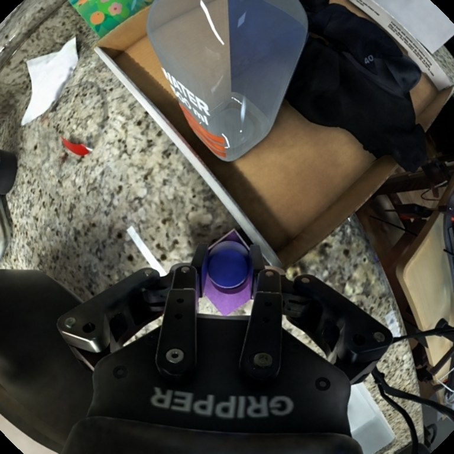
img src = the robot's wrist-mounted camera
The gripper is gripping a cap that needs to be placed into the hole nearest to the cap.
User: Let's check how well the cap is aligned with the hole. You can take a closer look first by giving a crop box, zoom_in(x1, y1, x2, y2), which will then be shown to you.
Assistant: zoom_in(160, 160, 290, 290)
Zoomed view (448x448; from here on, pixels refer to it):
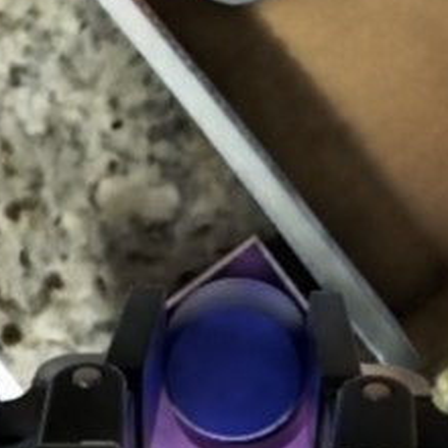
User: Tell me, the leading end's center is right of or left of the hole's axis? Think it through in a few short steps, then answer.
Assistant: Leading end at (236, 350), hole at (241, 396)
Gap along the axis ≈ 7.6 mm
Pushed straight in, it lands at (237, 343)
Its miss has a component of 4.1 px left
Scale that way ≈ 4.39 px/mm
Offset = 4.1 / 4.39 = 0.9 mm
Answer: left
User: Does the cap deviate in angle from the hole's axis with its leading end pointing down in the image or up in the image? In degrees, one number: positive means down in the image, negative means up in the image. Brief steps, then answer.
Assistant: Leading end at (236, 350)
20 mm back along its center line: (233, 373)
If it were straight, that would be at (233, 372)
The difference has a component of 1.0 px down in the image
At about 5.1 px/mm, that's 1.0 / 5.1 = 0.2 mm
Its back end leans asin(0.2 / 20) = 1° that way, so its leading end points up in the image
Answer: -1
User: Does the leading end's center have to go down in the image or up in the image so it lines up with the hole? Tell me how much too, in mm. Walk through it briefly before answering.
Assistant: Leading end at (236, 350), hole at (241, 396)
Gap along the axis ≈ 7.6 mm
Pushed straight in, it lands at (237, 343)
Its miss has a component of 53.2 px up in the image
Scale that way ≈ 4.24 px/mm
Offset = 53.2 / 4.24 = 12.5 mm
Answer: down, 12.5 mm
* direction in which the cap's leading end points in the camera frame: [0.04, -0.06, 1.00]
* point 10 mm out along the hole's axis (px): (240, 408)
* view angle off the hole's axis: 16 degrees
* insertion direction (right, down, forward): [0.04, -0.05, 1.00]
